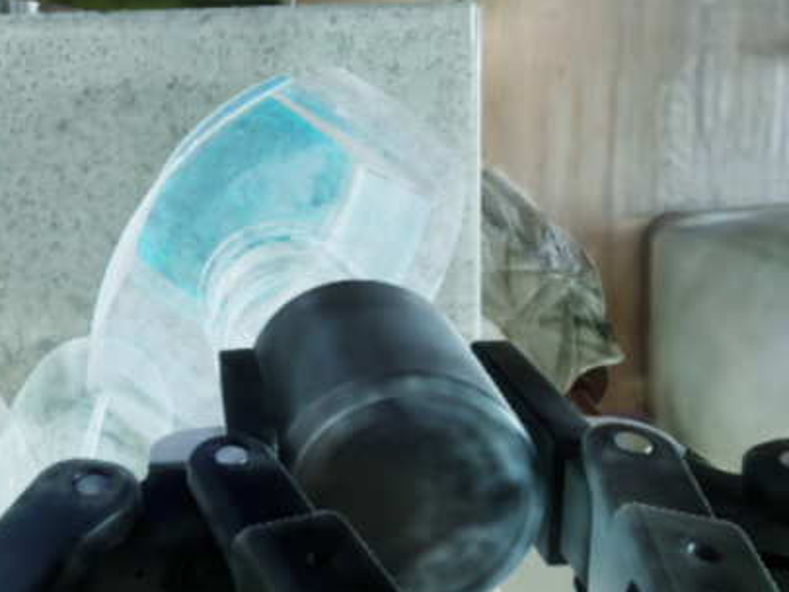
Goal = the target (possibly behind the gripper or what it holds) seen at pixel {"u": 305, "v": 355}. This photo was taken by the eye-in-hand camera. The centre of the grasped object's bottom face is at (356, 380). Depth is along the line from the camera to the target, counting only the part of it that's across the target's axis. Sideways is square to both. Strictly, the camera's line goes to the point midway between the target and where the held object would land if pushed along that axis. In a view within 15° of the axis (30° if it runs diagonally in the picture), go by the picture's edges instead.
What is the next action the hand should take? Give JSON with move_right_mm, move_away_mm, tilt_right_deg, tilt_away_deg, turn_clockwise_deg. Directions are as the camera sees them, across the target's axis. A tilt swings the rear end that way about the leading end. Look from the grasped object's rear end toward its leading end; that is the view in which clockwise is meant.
{"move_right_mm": -7.0, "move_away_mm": -6.3, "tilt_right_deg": 2, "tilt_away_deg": -5, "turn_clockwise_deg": 0}
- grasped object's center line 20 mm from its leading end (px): (378, 430)
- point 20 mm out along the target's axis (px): (319, 390)
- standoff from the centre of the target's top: 6.4 mm
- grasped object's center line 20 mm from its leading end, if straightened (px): (377, 419)
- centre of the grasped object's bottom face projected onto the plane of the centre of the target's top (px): (350, 369)
